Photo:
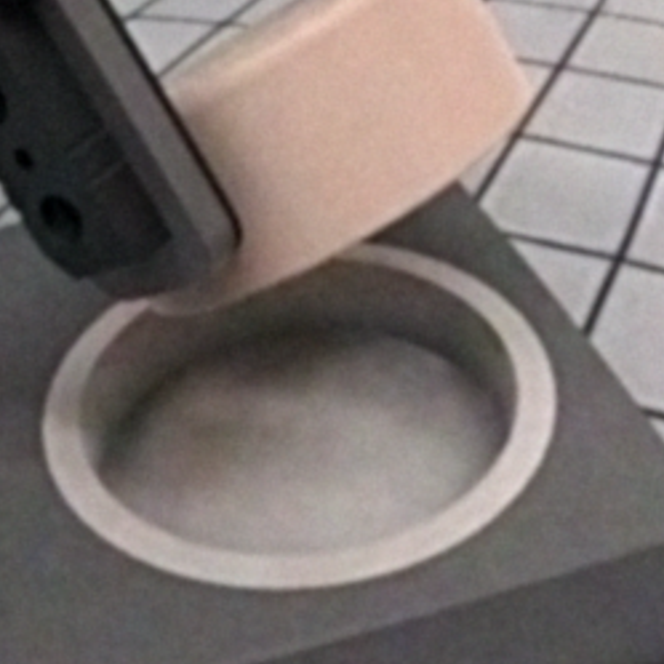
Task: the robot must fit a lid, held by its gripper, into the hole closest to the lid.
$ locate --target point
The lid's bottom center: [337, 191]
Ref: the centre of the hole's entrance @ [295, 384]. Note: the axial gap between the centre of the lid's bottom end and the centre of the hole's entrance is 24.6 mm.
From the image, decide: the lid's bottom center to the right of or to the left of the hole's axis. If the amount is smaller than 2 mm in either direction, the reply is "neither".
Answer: right
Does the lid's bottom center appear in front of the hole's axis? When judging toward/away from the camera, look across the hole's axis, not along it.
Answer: no
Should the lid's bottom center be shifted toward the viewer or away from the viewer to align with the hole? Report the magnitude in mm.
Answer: 14 mm toward
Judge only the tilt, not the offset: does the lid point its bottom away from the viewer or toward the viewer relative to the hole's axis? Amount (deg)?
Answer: 19 degrees toward
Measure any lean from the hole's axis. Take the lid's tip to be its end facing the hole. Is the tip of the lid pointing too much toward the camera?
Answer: Yes
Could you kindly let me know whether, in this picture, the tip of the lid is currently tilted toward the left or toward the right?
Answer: The tip is tilted toward the right.
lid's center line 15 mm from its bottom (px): [283, 103]
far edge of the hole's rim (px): [288, 259]
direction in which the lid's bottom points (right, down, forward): [0.54, 0.76, 0.37]
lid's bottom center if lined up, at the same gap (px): [280, 248]
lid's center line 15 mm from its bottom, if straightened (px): [329, 99]
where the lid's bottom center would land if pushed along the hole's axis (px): [347, 323]
